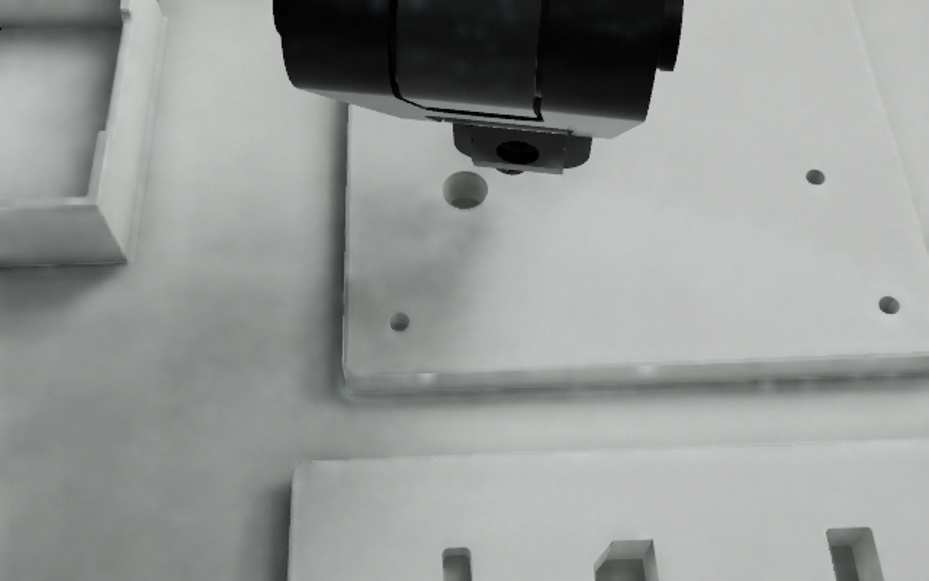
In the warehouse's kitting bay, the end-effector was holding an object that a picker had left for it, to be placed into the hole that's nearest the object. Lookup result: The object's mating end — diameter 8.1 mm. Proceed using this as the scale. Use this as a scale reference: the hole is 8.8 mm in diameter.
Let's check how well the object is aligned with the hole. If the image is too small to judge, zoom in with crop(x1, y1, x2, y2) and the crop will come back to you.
crop(410, 90, 630, 310)
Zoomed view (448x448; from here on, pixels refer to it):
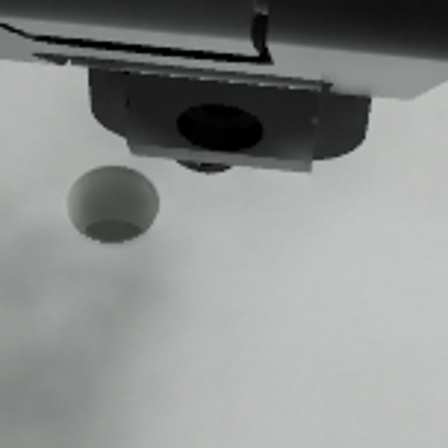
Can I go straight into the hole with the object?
No. Tilt the object's top 6.5° left and 6.7° farther from the camera, pivoting on its bottom. Move the object 8.7 mm left and 1.1 mm farther from the camera. Then slide it straight in.
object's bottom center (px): [206, 137]
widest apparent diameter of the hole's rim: 92 px
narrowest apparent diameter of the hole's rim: 75 px
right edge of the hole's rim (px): [158, 204]
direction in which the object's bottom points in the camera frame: [-0.11, 0.39, 0.91]
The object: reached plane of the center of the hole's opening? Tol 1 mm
no
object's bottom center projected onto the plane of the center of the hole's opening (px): [201, 215]
